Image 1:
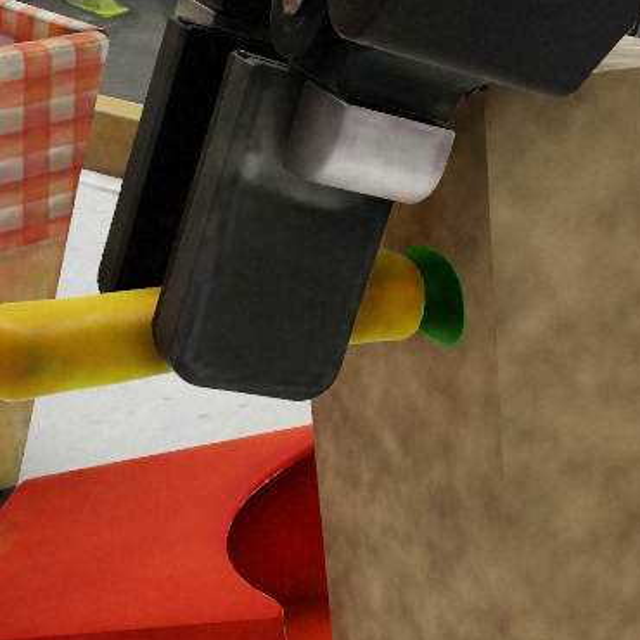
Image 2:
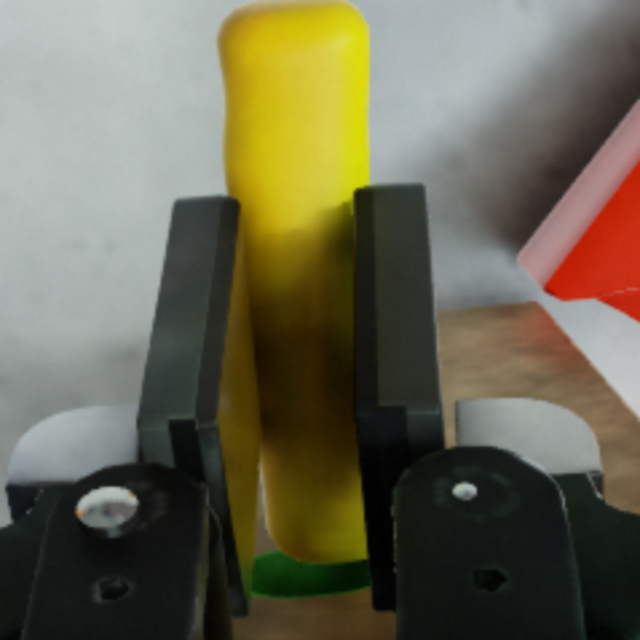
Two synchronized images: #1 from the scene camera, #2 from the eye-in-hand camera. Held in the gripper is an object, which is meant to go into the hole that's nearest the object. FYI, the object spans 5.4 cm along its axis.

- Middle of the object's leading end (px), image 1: (409, 290)
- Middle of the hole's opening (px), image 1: (433, 295)
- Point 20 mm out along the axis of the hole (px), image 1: (290, 325)
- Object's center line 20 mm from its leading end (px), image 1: (264, 311)
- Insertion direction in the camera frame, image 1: [0.80, -0.22, 0.56]
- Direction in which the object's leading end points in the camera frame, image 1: [0.80, -0.17, 0.58]
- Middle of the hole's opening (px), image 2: (317, 570)
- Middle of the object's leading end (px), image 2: (338, 548)
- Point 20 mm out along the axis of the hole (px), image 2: (298, 375)
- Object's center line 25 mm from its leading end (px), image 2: (316, 304)
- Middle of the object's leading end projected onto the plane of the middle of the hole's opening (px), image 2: (340, 570)
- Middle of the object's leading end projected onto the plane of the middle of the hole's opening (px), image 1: (424, 286)
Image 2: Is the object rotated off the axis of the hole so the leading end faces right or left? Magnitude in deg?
0°
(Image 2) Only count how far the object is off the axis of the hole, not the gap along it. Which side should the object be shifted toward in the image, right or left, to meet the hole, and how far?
Left, 2.3 mm
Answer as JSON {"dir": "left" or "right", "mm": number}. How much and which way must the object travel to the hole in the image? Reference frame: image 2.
{"dir": "left", "mm": 2.3}
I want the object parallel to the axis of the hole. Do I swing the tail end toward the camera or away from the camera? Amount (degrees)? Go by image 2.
3° away
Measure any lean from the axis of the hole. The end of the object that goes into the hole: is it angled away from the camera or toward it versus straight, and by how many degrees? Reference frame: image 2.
Away from the camera, 3°
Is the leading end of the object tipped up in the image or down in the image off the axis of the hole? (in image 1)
Down
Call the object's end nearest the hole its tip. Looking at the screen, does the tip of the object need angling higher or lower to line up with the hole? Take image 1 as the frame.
Higher
